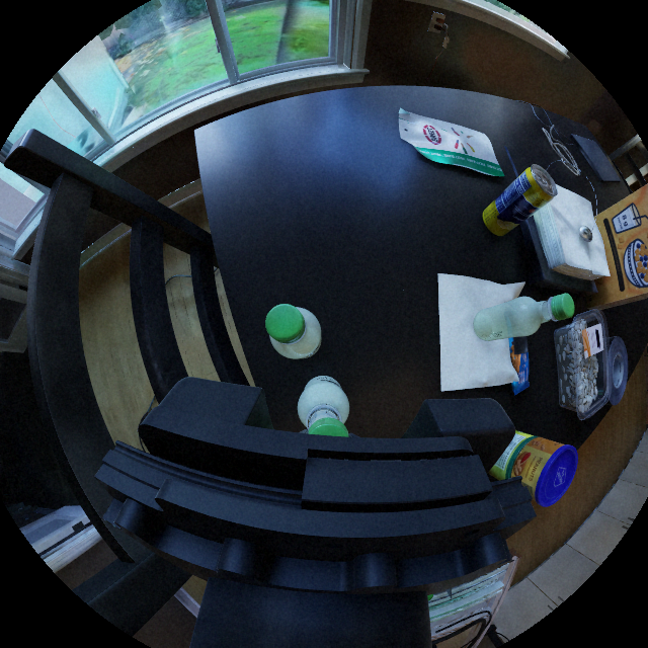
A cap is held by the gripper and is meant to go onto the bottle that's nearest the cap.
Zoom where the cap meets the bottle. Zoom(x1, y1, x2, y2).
zoom(270, 370, 380, 480)
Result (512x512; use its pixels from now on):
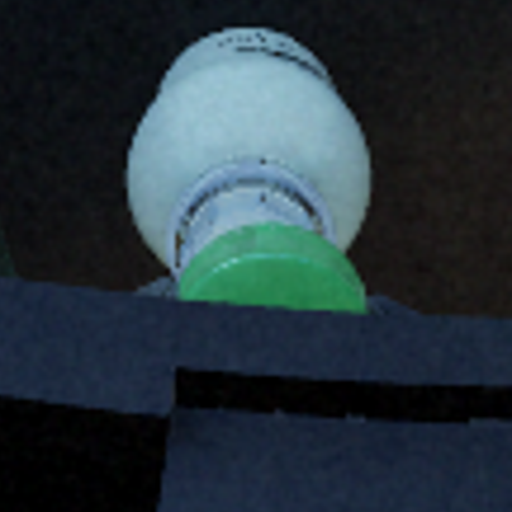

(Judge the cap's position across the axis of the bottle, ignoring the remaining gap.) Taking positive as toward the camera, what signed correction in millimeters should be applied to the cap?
+3 mm
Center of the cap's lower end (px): [269, 312]
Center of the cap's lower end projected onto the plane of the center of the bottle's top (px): [268, 297]
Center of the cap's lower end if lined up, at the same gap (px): [252, 290]
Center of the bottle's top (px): [252, 276]
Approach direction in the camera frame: [-0.01, 0.13, 0.99]
